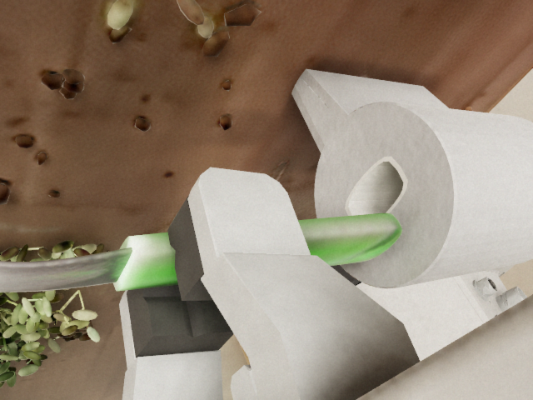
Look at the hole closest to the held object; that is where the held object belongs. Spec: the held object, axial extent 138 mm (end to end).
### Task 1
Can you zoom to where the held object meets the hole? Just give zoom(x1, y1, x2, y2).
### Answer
zoom(210, 100, 490, 380)
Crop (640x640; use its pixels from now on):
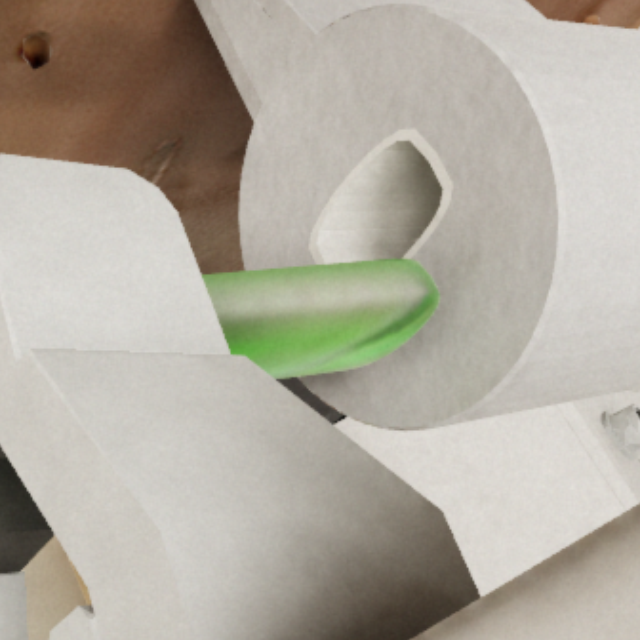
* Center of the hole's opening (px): [376, 218]
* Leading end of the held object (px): [414, 310]
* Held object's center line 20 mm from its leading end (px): [285, 322]
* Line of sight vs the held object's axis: 41°
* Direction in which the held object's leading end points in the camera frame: [0.81, -0.02, 0.59]
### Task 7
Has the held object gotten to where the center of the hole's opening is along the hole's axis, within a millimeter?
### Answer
No
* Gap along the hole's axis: 2.7 mm
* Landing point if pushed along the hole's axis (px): [430, 308]
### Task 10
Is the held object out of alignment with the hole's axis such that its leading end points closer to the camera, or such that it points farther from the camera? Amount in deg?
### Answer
0°
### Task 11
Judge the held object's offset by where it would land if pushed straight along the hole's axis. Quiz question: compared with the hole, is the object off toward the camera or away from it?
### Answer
Toward it
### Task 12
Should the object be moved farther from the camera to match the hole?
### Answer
Yes
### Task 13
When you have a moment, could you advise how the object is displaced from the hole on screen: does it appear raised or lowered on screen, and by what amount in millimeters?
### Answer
Lowered, 11.0 mm
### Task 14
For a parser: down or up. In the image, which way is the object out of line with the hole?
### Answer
down
